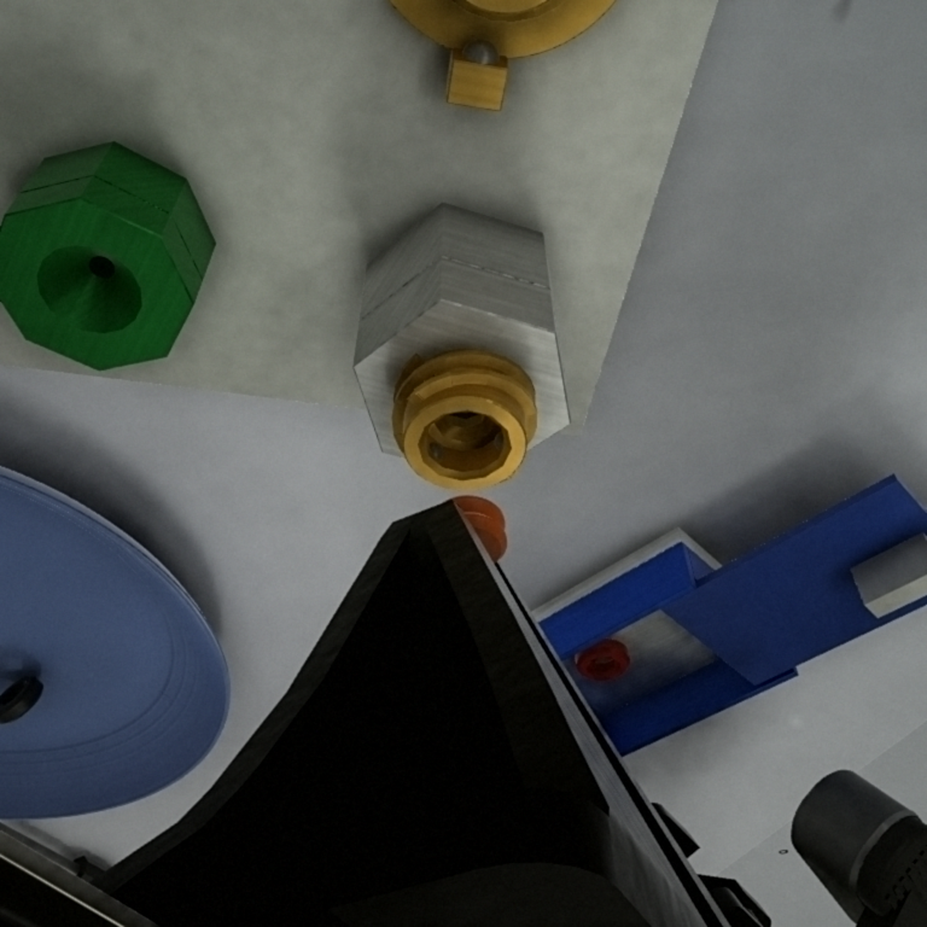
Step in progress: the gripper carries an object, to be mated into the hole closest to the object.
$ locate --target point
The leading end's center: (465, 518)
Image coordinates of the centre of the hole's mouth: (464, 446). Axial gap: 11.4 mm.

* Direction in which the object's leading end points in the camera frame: [-0.05, -0.65, 0.76]
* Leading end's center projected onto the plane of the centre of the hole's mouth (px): (465, 469)
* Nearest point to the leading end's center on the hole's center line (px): (465, 495)

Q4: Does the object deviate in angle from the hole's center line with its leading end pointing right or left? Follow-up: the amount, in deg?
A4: Left, 3°

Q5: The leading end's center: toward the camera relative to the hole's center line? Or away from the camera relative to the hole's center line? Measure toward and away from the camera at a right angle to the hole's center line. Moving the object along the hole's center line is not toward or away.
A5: Away

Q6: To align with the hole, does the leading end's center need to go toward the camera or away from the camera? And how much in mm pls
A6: Toward, 5.0 mm
